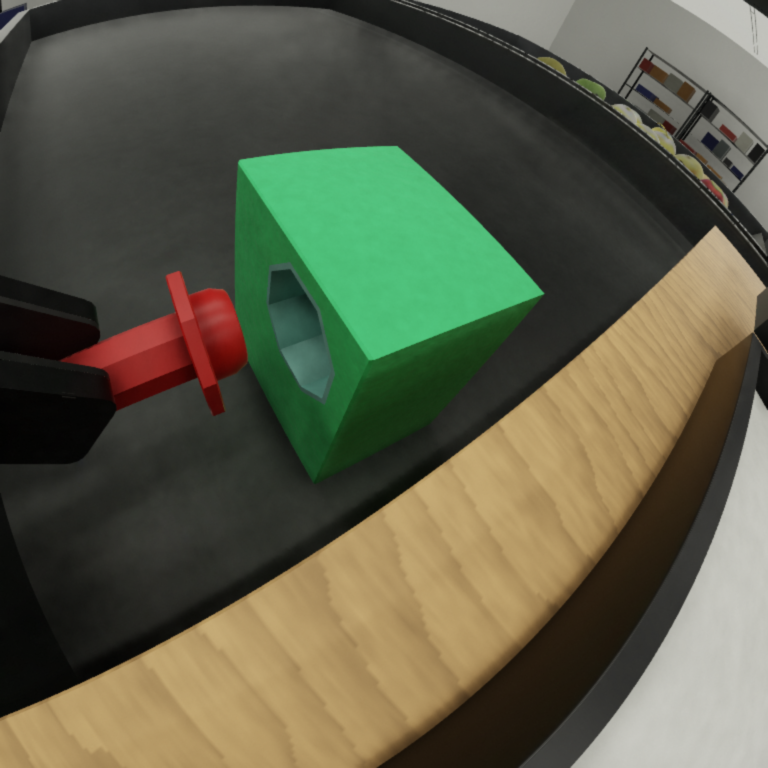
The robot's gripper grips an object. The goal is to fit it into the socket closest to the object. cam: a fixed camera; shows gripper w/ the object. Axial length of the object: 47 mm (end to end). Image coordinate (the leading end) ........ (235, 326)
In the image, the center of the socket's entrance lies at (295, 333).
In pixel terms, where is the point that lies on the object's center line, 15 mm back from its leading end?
(165, 352)
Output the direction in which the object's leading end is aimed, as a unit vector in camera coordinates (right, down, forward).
[0.84, -0.36, 0.42]
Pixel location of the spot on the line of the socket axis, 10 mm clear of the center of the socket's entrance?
(255, 347)
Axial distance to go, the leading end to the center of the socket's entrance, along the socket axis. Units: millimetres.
14.2 mm
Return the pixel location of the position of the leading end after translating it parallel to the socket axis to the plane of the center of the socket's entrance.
(297, 306)
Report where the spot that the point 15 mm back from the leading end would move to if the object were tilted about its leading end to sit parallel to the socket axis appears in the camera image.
(165, 351)
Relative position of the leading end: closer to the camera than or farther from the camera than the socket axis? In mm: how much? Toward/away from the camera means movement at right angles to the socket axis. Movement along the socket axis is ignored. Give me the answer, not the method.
6.6 mm closer
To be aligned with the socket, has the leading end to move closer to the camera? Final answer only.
No
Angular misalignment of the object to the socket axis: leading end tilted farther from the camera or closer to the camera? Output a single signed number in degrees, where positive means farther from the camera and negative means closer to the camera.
-4
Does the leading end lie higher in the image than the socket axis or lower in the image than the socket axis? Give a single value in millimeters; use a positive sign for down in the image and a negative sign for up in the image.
-5.6
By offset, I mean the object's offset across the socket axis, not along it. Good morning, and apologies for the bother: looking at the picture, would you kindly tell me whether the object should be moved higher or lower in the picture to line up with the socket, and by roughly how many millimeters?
Lower, by 5.6 mm
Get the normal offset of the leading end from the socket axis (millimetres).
8.7
